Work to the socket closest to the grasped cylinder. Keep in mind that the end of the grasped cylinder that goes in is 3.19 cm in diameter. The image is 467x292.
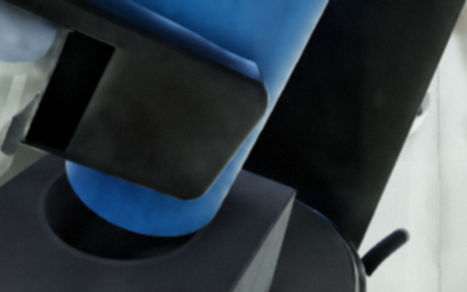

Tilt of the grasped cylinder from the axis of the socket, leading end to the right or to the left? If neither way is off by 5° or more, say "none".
left
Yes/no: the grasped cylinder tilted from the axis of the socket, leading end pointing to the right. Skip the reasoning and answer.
no
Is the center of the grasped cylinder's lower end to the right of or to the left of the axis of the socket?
right
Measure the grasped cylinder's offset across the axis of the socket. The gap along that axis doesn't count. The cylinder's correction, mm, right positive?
-4 mm
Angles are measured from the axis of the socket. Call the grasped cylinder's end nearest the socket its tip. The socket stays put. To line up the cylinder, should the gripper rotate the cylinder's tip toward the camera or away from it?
Rotate the tip 2.8° toward the camera.
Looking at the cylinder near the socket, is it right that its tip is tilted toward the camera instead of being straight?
No
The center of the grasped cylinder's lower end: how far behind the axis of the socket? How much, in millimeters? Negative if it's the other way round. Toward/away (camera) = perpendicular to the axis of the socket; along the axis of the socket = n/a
-1
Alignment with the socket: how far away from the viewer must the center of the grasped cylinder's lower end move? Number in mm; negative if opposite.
1
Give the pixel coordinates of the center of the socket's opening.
[126, 201]
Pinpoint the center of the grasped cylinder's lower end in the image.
[145, 179]
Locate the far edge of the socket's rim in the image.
[127, 155]
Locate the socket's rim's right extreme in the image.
[206, 201]
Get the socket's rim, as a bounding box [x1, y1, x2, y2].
[44, 155, 205, 259]
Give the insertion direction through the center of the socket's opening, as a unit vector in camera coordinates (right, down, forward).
[-0.09, 0.73, 0.67]
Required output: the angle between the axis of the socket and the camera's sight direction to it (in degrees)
49.5°
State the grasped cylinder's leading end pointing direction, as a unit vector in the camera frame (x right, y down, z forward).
[-0.33, 0.68, 0.65]
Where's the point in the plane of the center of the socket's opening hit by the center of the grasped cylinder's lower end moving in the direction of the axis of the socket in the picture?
[145, 203]
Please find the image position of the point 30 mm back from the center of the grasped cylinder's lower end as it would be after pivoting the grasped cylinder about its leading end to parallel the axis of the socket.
[146, 29]
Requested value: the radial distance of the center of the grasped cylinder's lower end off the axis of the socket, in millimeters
4 mm
